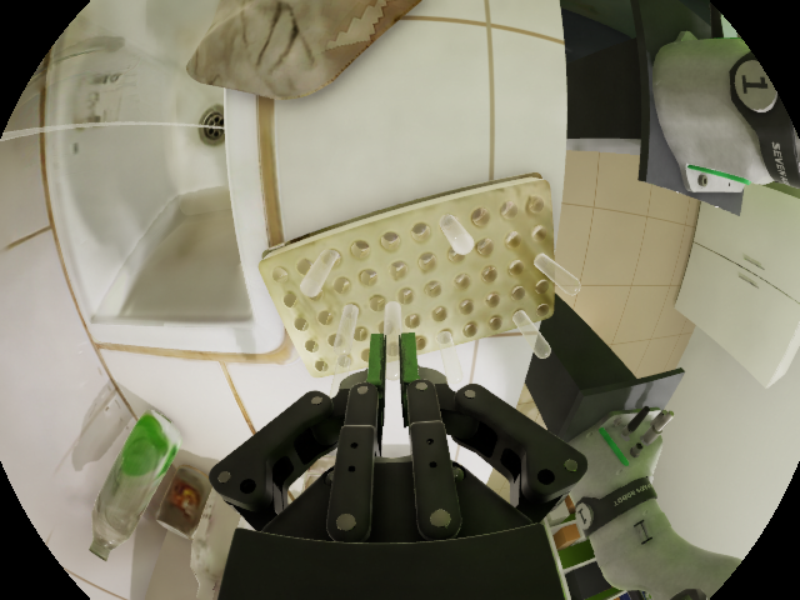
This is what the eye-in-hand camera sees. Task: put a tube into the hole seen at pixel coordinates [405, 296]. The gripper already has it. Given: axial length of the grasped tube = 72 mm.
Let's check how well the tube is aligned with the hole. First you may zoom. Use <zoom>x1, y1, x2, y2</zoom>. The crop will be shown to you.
<zoom>340, 250, 470, 380</zoom>
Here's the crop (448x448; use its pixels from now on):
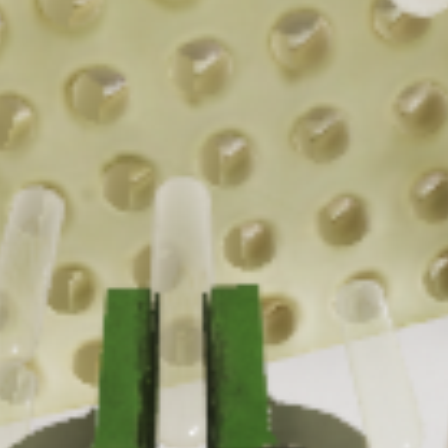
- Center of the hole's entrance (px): (226, 161)
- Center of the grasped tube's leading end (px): (182, 201)
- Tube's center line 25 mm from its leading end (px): (182, 265)
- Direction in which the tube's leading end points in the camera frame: [-0.02, -0.43, 0.90]
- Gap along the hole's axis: 11.4 mm
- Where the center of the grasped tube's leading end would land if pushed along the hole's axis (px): (182, 175)
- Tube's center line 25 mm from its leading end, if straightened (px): (183, 267)
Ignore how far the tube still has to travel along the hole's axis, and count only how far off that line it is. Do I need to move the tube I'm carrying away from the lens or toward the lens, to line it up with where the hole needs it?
I need to move it toward the lens.
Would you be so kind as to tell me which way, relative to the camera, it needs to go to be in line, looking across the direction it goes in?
Toward the camera
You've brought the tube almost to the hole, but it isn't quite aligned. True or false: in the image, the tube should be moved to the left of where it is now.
False
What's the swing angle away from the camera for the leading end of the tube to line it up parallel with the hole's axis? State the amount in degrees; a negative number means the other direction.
-1.1
